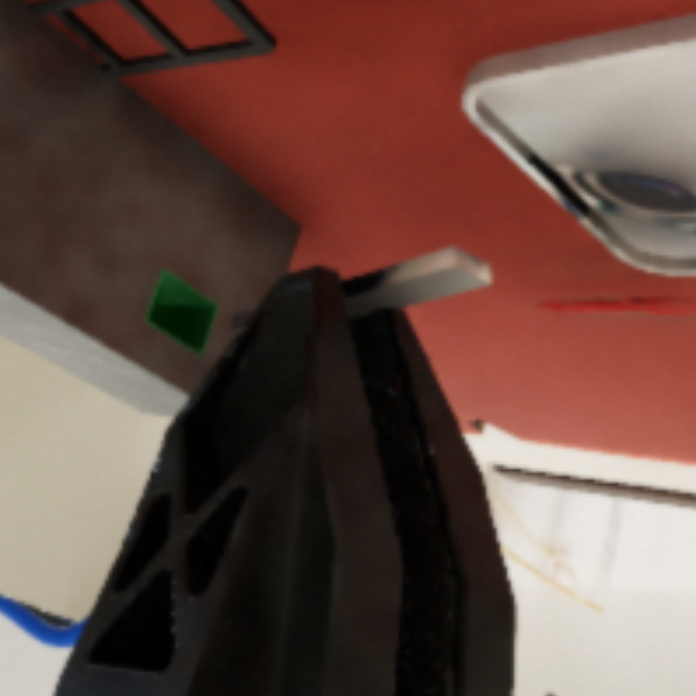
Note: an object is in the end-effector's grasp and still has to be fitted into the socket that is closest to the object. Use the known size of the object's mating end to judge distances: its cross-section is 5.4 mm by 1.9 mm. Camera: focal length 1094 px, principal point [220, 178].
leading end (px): [241, 332]
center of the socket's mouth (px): [182, 313]
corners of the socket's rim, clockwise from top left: [164, 271], [216, 306], [200, 353], [147, 320]
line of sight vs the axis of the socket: 44 deg
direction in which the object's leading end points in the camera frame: [-0.67, 0.29, 0.68]
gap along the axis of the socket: 13.0 mm
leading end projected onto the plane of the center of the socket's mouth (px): [160, 327]

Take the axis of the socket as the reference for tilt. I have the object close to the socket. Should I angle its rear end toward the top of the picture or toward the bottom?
Bottom

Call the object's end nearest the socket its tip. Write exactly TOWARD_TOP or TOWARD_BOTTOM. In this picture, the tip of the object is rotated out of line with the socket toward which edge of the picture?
TOWARD_BOTTOM

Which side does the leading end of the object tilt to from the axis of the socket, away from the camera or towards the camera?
away

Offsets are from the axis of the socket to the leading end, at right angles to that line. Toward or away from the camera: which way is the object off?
Toward the camera

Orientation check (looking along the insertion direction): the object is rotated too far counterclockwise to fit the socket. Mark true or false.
True
